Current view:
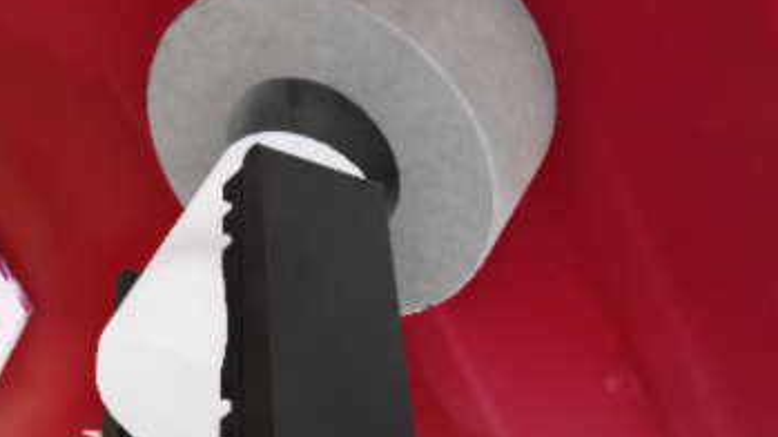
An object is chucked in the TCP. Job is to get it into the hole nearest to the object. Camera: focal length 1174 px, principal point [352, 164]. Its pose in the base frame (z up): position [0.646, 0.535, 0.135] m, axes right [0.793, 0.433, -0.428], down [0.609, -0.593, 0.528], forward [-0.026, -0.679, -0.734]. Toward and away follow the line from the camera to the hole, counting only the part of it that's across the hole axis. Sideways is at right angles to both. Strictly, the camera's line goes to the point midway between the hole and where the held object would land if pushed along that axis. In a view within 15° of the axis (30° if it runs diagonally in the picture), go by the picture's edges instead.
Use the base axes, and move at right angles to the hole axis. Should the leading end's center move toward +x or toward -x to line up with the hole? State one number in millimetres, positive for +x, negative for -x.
-2.8
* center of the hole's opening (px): [310, 164]
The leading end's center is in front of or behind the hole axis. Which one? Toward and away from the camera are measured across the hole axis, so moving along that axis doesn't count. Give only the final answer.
in front
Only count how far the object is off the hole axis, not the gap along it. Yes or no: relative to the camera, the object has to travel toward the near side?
No
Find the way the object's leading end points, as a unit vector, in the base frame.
[-0.11, 0.02, -0.99]
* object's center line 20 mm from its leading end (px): [228, 324]
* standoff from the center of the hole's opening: 12.9 mm
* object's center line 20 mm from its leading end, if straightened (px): [213, 311]
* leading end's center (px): [298, 208]
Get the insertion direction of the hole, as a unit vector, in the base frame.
[0.00, 0.00, -1.00]
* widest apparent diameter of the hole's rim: 194 px
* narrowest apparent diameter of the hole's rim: 141 px
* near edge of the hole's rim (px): [359, 106]
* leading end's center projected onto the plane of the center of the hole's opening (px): [345, 152]
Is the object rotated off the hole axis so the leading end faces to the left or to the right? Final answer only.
left
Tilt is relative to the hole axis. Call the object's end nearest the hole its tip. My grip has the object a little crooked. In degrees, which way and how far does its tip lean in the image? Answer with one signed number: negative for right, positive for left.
6°
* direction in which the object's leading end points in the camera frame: [0.35, -0.60, 0.72]
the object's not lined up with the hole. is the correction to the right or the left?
to the left
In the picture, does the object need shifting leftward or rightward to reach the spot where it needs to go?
It needs shifting leftward.
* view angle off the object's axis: 47°
